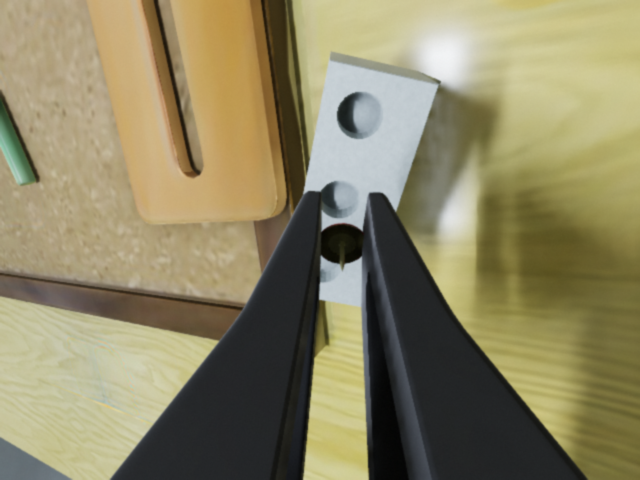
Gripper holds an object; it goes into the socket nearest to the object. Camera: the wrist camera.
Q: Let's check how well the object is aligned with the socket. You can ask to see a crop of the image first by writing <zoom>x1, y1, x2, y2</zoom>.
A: <zoom>230, 70, 450, 290</zoom>
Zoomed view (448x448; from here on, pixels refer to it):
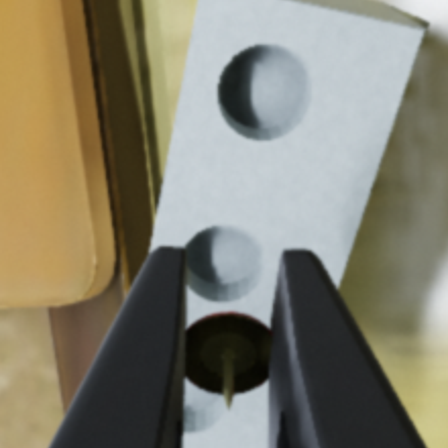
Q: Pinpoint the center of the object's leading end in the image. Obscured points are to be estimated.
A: [227, 342]
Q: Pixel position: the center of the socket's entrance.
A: [222, 264]
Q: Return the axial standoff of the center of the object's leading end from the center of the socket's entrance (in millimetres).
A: 34
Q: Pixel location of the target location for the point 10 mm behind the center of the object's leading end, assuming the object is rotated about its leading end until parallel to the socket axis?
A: [229, 393]
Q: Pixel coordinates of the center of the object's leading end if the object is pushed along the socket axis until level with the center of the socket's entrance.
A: [223, 228]
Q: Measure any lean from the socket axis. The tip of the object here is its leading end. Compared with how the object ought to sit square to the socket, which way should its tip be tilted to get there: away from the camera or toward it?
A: Away from the camera
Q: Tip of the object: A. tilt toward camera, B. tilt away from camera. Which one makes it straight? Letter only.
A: B
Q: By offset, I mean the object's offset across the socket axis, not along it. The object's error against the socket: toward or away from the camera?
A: Toward
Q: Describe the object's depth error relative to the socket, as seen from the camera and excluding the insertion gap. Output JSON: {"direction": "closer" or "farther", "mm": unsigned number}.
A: {"direction": "closer", "mm": 6}
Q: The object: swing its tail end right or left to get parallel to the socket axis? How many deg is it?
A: 1° right
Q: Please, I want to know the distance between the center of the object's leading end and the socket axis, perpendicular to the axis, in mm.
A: 6
